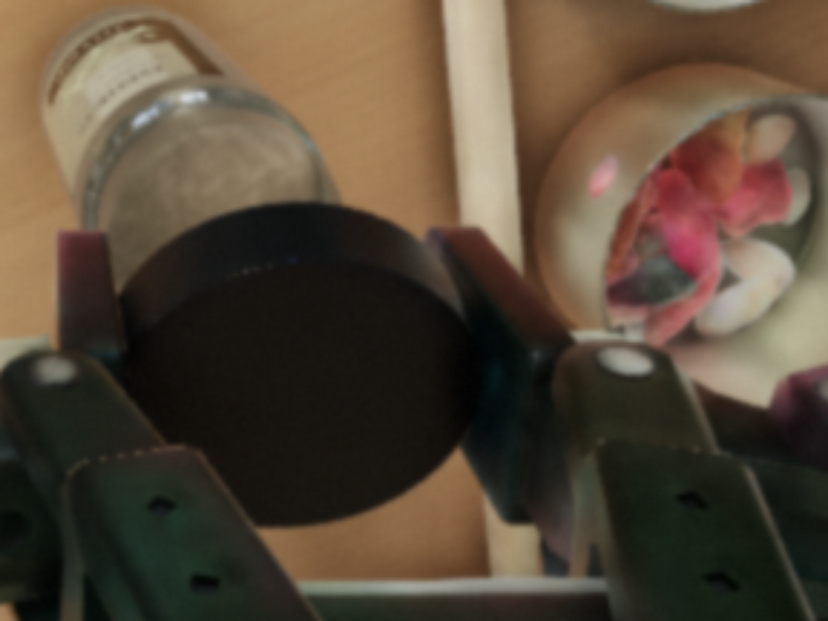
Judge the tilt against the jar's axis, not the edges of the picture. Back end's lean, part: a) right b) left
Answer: b

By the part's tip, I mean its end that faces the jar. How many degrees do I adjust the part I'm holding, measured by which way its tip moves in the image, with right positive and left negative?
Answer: -5°

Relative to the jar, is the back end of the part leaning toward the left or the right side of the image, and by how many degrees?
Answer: Toward the left side, 5 degrees

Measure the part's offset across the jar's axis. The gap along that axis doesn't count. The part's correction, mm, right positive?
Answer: 1 mm

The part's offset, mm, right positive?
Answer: -1 mm

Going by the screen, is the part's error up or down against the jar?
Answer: The error is down on the screen.

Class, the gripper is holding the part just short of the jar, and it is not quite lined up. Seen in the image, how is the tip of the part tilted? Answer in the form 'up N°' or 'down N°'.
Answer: up 17°

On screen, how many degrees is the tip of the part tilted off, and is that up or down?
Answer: 17°, up

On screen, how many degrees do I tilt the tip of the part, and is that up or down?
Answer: 17°, down
